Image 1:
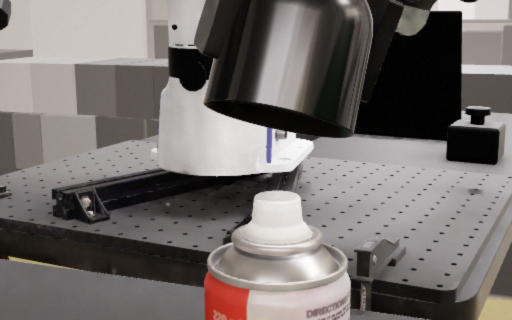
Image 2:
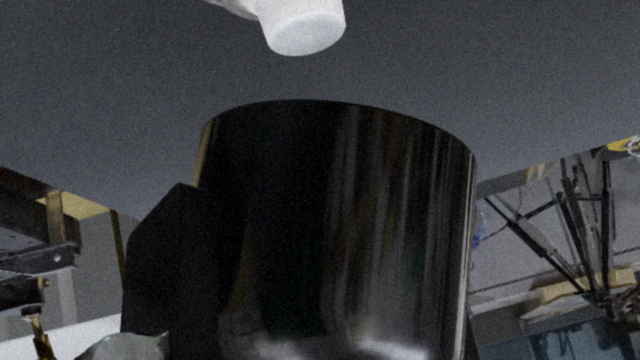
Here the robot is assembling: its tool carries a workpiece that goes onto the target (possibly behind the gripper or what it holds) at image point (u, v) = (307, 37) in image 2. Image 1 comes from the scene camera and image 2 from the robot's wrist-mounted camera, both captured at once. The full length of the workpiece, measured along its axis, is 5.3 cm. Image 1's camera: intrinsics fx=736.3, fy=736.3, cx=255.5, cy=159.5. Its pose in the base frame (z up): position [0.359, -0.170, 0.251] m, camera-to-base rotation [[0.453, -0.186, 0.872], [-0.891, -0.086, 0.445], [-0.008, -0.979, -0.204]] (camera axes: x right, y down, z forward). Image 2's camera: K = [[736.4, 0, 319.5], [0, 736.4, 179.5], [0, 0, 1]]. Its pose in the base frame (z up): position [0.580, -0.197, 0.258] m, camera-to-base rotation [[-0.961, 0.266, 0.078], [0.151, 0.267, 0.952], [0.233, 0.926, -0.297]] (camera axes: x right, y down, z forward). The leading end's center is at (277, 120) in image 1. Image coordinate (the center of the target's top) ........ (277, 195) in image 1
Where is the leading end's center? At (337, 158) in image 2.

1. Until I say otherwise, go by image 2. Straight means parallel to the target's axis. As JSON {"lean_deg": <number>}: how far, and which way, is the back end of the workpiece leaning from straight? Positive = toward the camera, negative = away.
{"lean_deg": 3}
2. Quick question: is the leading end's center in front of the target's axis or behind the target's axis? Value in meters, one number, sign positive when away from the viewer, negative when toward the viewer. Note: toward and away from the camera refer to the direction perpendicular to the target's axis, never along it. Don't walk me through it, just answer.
-0.0002
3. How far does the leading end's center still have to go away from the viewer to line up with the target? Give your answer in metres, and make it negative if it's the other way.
+0.0002
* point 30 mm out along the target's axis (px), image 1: (276, 111)
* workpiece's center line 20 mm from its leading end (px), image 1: (289, 64)
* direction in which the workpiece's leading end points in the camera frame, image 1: [-0.21, 0.97, -0.08]
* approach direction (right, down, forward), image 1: [0.01, 0.98, 0.20]
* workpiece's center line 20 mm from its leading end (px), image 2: (325, 259)
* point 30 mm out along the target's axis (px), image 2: (343, 173)
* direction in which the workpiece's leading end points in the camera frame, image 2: [0.12, -0.94, 0.32]
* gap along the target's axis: 0.0268 m
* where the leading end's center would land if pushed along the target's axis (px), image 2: (306, 37)
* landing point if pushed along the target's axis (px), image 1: (278, 195)
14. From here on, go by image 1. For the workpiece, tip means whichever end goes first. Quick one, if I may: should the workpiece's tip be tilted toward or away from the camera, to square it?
Away
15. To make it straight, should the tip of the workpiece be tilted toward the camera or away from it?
The tip should be tilted 17° away from the camera.
